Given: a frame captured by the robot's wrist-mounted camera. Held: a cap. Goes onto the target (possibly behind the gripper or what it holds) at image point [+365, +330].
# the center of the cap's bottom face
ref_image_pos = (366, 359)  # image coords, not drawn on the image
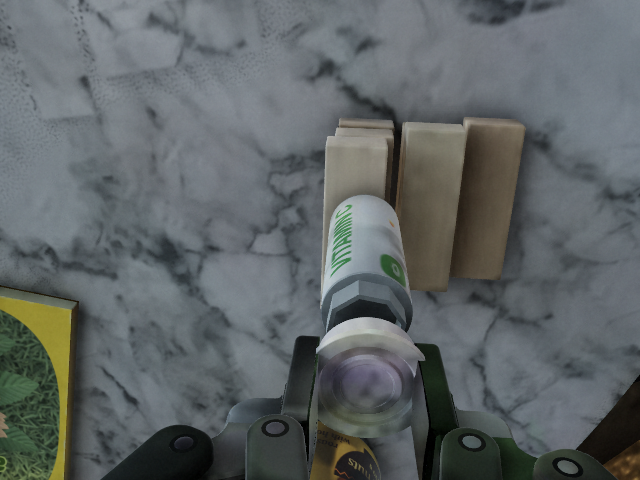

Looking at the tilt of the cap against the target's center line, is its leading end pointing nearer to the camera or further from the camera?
nearer
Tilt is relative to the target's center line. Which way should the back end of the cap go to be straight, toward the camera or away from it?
Toward the camera, by 2°.
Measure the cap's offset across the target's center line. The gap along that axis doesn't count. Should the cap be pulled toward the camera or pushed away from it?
pulled
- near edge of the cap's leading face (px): (365, 315)
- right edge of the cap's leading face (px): (417, 358)
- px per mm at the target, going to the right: 3.4
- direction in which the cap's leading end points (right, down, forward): [0.06, -0.43, 0.90]
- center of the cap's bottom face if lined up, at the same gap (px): (365, 343)
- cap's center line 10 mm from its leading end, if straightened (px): (367, 379)
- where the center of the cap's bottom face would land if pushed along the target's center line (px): (366, 345)
